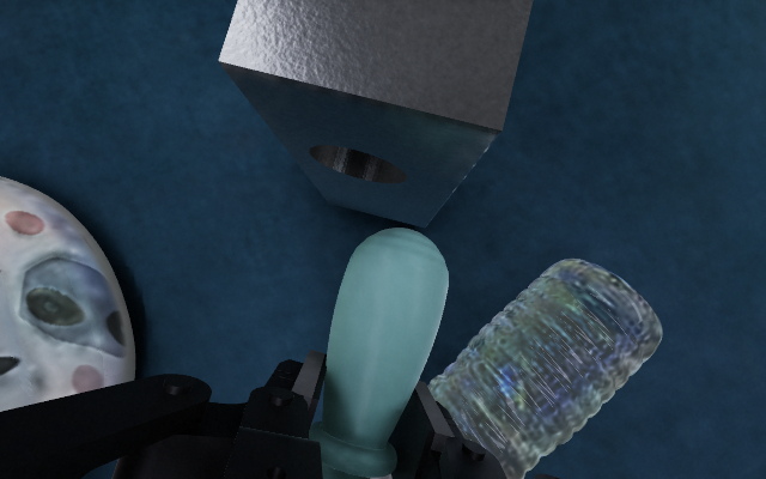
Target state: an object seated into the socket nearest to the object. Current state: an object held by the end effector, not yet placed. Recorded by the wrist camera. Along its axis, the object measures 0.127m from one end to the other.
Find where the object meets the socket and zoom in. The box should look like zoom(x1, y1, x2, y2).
zoom(150, 29, 600, 479)
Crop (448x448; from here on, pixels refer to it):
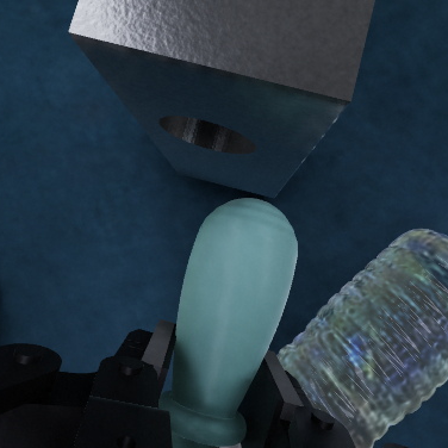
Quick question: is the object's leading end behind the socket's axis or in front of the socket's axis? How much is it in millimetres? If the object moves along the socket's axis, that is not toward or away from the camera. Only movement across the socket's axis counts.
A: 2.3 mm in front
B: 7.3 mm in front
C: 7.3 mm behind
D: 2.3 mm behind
A
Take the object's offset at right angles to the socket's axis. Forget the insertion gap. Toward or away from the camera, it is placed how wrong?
Too much toward the camera
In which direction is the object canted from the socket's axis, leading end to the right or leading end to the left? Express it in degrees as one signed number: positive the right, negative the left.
1
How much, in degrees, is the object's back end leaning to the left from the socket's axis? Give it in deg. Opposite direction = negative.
1
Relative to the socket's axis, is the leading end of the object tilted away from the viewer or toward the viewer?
Away
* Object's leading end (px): (259,201)
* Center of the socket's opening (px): (207,136)
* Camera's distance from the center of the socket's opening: 12.5 cm
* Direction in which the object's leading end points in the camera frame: [0.26, -0.93, 0.24]
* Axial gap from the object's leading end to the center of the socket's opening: 16.9 mm
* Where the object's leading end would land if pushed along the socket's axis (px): (271,152)
